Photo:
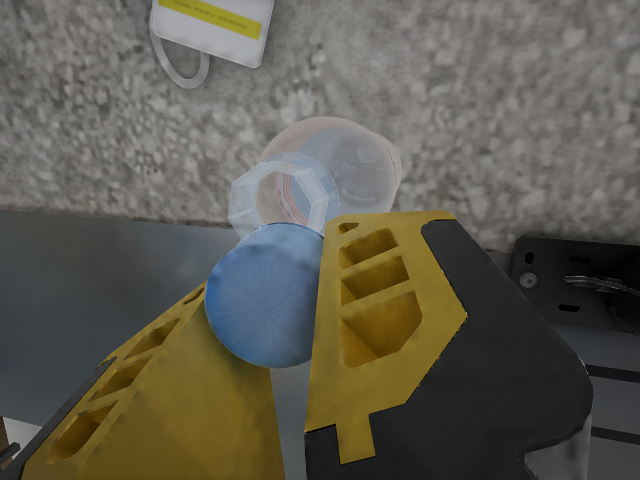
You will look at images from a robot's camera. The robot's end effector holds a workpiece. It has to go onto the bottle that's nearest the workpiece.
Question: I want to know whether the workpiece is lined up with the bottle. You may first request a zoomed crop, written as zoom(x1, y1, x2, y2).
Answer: zoom(110, 40, 470, 400)
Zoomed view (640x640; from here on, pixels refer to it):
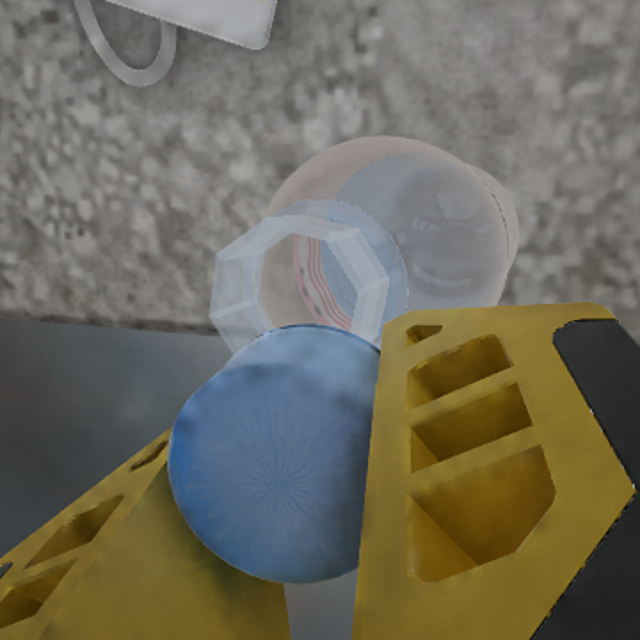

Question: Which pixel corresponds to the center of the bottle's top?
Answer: (285, 304)

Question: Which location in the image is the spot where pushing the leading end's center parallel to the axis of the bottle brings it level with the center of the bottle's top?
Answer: (325, 415)

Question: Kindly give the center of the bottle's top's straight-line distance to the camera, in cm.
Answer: 9.6 cm

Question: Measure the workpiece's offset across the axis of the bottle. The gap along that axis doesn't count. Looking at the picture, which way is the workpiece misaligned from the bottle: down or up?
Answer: Down

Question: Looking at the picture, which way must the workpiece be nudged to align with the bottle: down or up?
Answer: Up

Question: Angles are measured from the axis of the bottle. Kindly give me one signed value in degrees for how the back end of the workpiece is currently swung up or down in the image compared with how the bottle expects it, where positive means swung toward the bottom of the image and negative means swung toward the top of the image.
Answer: +3°

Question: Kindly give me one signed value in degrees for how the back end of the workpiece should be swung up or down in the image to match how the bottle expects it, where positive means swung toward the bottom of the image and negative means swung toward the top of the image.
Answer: -3°

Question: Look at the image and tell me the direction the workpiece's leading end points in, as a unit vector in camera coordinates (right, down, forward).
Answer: [0.16, -0.29, 0.94]

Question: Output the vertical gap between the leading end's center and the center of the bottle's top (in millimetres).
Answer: 4.1 mm

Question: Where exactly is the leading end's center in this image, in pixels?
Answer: (316, 423)
